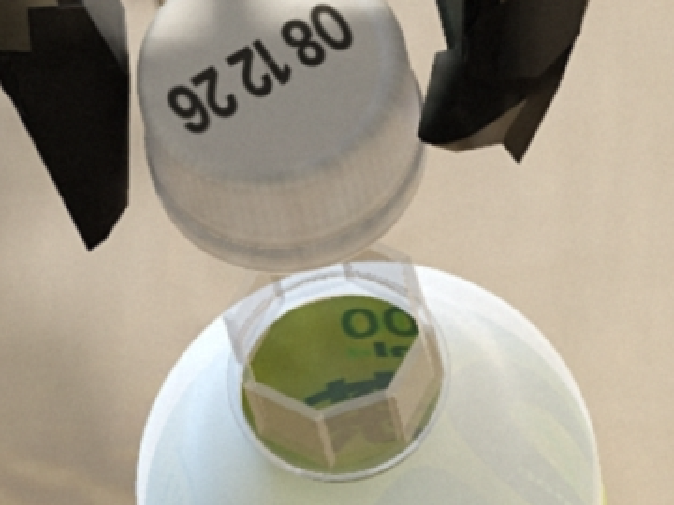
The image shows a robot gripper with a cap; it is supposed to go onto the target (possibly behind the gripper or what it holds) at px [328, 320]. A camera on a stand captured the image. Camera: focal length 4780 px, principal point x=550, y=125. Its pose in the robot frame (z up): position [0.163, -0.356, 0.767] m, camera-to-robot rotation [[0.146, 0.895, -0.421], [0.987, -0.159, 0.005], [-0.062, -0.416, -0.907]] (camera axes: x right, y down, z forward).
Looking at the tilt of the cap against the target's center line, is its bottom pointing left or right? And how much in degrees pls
1.2° left
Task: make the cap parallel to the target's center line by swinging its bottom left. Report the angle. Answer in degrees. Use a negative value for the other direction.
-1.2
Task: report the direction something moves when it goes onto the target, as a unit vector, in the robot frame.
[0.00, 0.00, -1.00]
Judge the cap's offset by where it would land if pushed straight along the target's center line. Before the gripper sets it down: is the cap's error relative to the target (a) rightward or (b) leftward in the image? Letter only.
a
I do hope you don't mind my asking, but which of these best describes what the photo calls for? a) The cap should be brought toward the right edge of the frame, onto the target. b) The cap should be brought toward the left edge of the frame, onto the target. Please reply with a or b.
b
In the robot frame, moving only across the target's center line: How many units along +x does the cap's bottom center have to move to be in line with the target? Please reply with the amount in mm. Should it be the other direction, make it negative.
-3
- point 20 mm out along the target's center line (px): x=310, y=258
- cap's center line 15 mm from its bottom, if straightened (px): x=275, y=97
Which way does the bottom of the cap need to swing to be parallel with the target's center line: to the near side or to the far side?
far side
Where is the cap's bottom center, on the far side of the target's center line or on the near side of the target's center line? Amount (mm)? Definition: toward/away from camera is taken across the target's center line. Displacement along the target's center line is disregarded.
3 mm to the near side
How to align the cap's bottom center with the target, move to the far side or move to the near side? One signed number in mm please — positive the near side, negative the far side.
-3
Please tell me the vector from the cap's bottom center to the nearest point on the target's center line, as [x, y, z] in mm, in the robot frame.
[-3.2, -1.3, 0.0]
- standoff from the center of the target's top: 58 mm
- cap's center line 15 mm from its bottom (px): x=275, y=89
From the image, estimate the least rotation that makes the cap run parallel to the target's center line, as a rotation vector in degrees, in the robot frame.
[1, 4, 0]
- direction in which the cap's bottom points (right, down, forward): [0.06, 0.48, 0.88]
